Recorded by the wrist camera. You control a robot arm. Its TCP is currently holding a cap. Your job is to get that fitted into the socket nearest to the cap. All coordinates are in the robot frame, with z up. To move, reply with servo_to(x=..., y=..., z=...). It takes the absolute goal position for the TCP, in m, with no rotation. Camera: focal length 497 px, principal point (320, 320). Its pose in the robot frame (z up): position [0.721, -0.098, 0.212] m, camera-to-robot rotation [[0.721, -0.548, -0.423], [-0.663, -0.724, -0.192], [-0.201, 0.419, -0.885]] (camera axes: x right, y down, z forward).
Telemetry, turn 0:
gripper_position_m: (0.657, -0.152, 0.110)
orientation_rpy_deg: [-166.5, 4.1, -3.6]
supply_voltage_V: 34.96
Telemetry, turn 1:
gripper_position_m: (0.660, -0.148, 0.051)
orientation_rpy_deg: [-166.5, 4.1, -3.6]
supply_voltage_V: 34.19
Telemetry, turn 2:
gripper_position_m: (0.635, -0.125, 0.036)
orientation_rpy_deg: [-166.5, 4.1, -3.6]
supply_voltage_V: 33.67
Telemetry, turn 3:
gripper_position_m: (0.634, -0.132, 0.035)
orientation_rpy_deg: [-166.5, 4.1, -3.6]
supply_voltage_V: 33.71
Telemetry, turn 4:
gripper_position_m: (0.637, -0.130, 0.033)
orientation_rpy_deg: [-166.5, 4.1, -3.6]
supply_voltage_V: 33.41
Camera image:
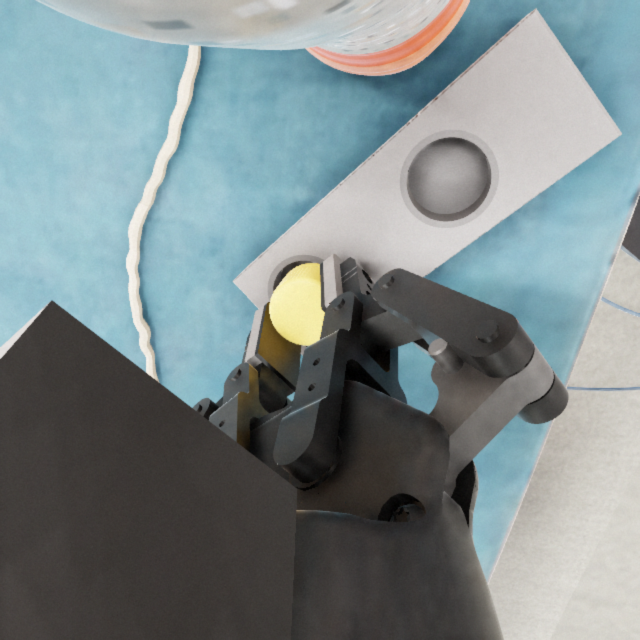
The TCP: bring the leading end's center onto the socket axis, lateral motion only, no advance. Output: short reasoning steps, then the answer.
Now at (0.637, -0.130, 0.033)
Move by (-0.003, 0.002, 0.000)
x: 0.637 - 0.003 = 0.634
y: -0.130 + 0.002 = -0.128
z: 0.033 + 0.000 = 0.033
Answer: servo_to(x=0.634, y=-0.128, z=0.033)
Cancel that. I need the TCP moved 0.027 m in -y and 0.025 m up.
servo_to(x=0.637, y=-0.157, z=0.058)
